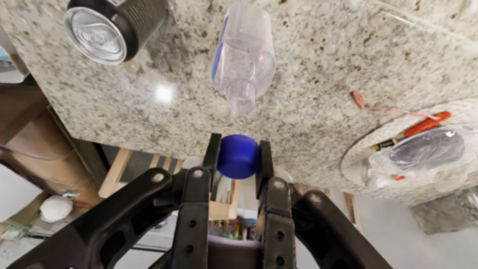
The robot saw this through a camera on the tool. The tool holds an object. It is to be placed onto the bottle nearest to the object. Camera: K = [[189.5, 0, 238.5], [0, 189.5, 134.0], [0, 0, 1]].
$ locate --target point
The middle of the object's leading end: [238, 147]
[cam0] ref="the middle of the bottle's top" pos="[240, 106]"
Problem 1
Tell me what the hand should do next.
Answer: Shift the object 1.2 mm to the left and 3.0 mm toward the viewer. Then guide it straight on.
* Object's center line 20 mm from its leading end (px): [236, 170]
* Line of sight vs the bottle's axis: 41.3°
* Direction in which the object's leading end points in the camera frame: [0.08, -0.75, 0.65]
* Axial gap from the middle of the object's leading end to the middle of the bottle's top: 43.2 mm
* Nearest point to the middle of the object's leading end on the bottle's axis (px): [237, 144]
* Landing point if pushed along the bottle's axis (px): [241, 108]
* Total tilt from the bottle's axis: 1.3°
